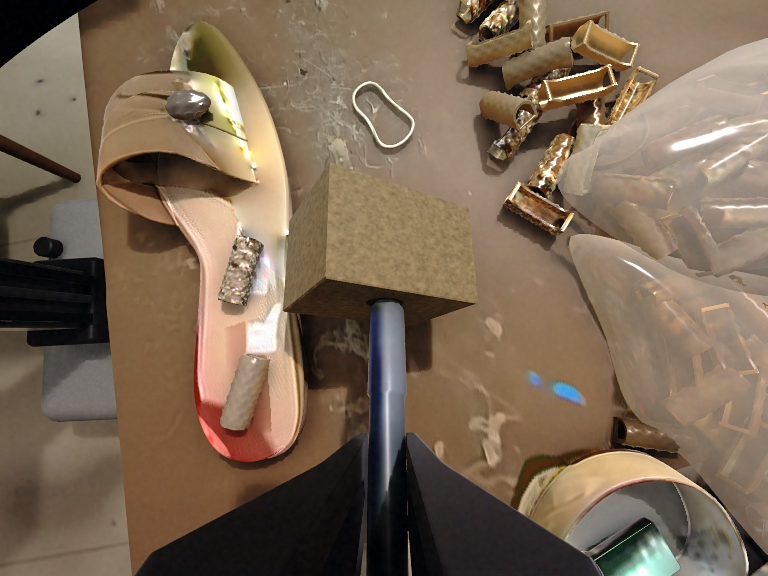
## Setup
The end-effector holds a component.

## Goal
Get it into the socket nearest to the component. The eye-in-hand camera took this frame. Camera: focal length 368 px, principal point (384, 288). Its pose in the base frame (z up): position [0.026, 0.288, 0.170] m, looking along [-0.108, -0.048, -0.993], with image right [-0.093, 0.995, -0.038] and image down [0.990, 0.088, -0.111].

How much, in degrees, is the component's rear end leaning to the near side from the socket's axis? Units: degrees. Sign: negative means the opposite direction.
13
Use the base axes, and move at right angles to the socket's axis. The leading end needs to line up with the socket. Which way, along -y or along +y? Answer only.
-y
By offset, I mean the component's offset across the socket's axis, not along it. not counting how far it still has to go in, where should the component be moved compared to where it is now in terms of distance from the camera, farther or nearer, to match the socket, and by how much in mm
farther, 2.9 mm
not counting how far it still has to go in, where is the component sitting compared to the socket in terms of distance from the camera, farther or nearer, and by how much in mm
nearer, 2.9 mm
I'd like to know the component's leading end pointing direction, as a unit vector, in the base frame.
[-0.90, -0.10, -0.42]
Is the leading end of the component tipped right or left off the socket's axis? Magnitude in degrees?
1° right
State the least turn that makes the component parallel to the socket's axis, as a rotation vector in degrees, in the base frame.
[-2, 13, 0]
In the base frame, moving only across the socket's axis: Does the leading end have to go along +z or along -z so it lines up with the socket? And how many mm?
2.8 mm -z
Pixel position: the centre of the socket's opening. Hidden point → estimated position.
(384, 302)
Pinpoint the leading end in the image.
(387, 305)
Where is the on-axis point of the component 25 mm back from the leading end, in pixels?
(387, 367)
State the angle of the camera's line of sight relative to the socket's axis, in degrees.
74
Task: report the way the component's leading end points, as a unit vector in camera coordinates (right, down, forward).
[0.00, -0.85, 0.52]
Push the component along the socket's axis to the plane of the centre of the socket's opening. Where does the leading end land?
(387, 300)
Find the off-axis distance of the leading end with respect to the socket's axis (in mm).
3.0
